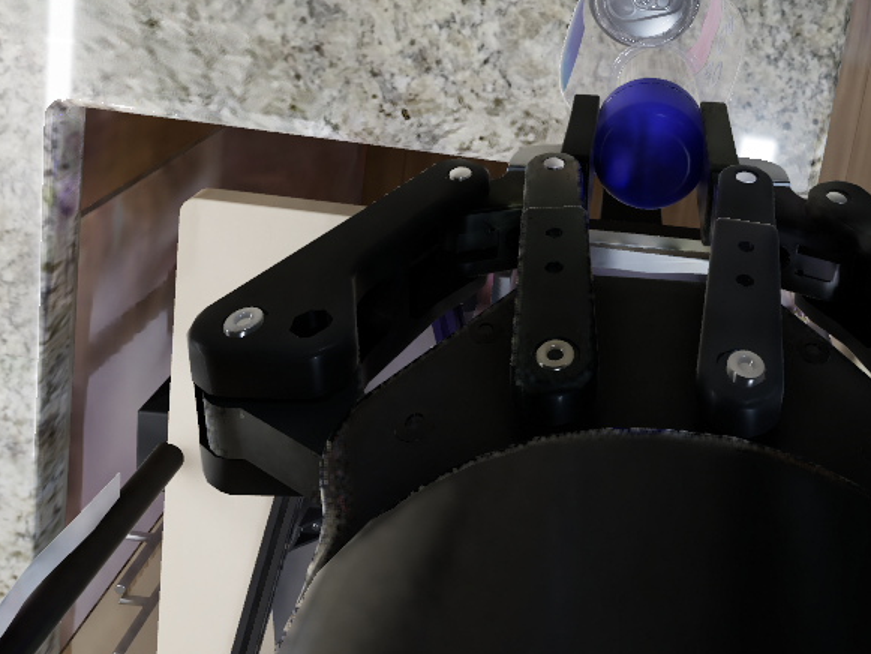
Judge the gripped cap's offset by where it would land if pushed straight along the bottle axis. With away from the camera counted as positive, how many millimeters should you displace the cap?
-2 mm

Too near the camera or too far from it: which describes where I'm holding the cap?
Too far from it.

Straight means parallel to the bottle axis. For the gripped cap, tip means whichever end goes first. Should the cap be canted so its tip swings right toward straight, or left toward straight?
Left

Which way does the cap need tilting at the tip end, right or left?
Left

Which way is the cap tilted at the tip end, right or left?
Right

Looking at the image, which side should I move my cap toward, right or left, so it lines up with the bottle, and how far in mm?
Right, 3 mm

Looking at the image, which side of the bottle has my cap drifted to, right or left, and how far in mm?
Left, 3 mm

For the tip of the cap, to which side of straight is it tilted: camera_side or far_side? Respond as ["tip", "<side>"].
["tip", "camera_side"]

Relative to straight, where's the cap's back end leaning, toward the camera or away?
It's leaning away from the camera.
